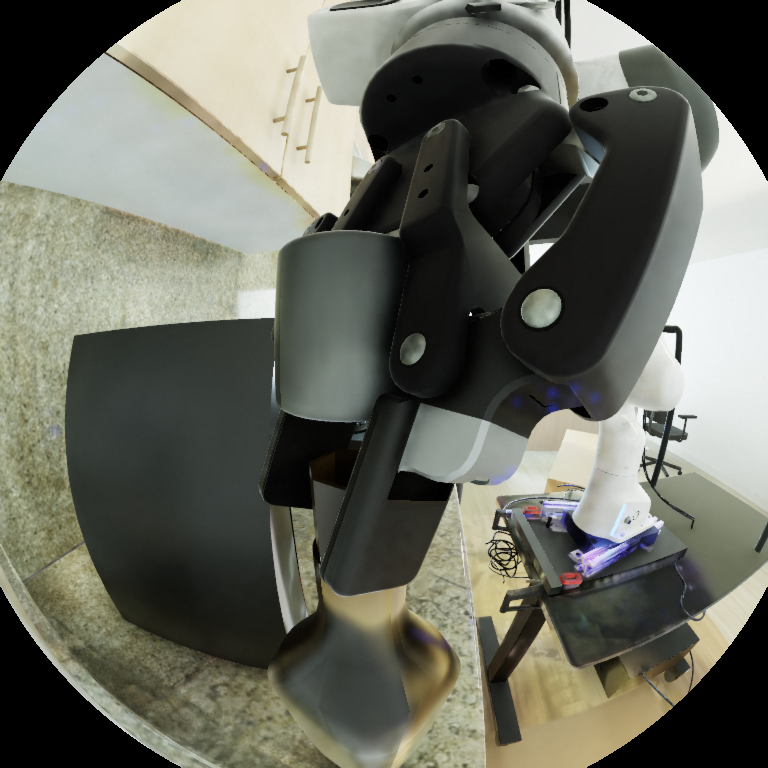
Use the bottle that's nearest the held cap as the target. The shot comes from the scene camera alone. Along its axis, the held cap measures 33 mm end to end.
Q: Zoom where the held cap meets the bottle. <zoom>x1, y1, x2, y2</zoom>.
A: <zoom>200, 200, 620, 620</zoom>
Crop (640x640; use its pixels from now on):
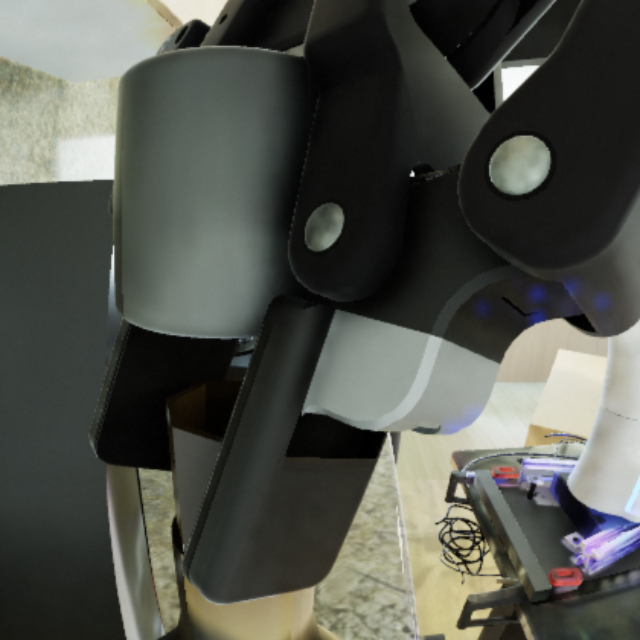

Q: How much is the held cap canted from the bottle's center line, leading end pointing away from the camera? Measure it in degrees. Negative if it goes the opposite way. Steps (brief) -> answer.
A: If it were straight, the held cap would be seen about 77° from end-on
It's seen about 77° from end-on
Its rear end leans 77 - 77 = 0°
So: 0

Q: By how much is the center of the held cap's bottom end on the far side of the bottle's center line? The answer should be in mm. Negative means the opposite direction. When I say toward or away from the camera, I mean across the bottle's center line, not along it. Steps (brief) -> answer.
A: Leading end at [225, 311], bottle at [242, 406]
Gap along the axis ≈ 16.4 mm
Pushed straight on, it lands at [226, 415]
Its miss has a component of 9.8 px nearer to the camera
Scale that way ≈ 2.75 px/mm
Offset = 9.8 / 2.75 = 3.6 mm
So: -3.6
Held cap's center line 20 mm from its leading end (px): [227, 169]
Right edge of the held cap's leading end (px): [331, 311]
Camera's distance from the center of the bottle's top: 7.4 cm
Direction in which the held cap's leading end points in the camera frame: [-0.02, 0.99, 0.15]
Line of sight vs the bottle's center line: 65°
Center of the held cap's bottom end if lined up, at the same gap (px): [242, 306]
